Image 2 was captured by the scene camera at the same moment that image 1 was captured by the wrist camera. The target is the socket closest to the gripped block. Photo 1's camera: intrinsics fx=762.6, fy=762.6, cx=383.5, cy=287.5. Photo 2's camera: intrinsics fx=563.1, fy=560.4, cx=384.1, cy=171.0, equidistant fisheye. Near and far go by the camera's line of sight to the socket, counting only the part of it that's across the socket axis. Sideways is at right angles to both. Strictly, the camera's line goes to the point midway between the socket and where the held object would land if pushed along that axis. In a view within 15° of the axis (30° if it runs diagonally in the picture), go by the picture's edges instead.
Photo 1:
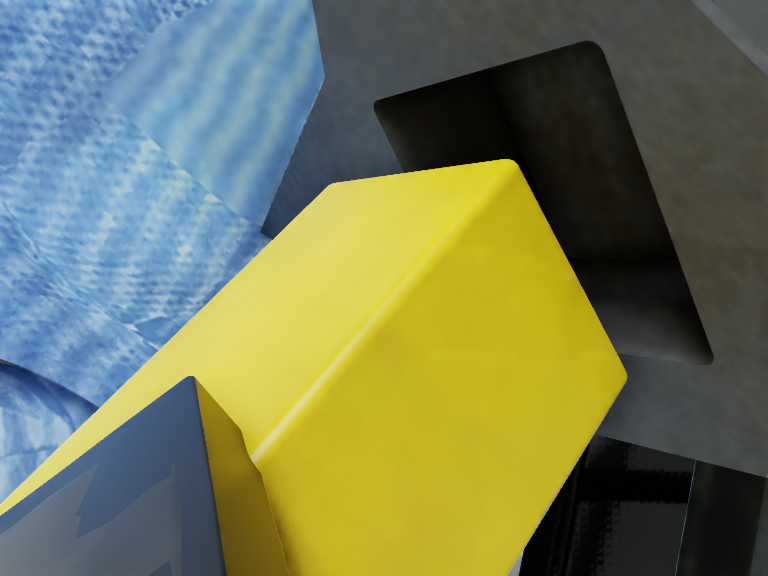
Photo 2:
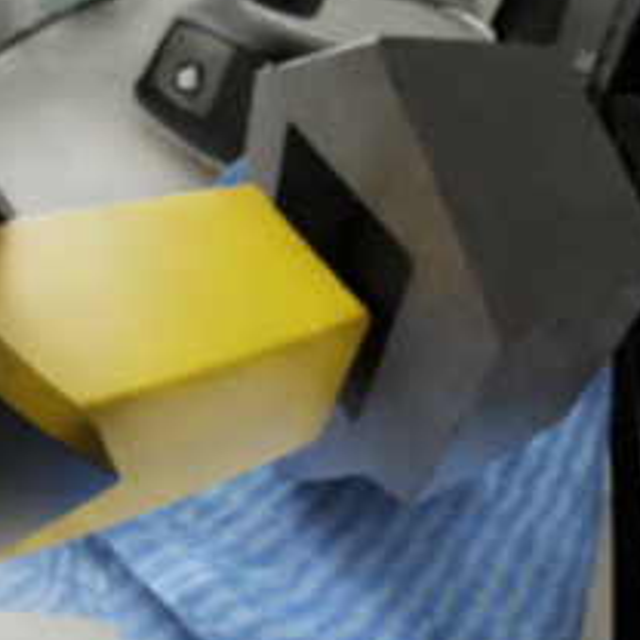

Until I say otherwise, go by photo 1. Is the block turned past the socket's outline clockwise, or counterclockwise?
clockwise

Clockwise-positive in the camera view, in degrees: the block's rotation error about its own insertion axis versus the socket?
2°

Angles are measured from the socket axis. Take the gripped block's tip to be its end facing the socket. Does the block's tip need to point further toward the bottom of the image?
Yes

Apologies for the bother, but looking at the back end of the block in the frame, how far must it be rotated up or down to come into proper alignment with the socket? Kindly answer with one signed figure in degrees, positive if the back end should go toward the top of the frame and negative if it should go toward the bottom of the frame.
+9°

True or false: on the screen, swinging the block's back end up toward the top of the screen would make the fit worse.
False

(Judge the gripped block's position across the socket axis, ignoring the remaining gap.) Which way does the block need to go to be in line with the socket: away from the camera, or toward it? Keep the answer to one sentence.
It needs to go toward the camera.

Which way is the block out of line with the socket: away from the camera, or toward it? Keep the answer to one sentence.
It is out of line away from the camera.

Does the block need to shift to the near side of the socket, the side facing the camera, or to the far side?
near
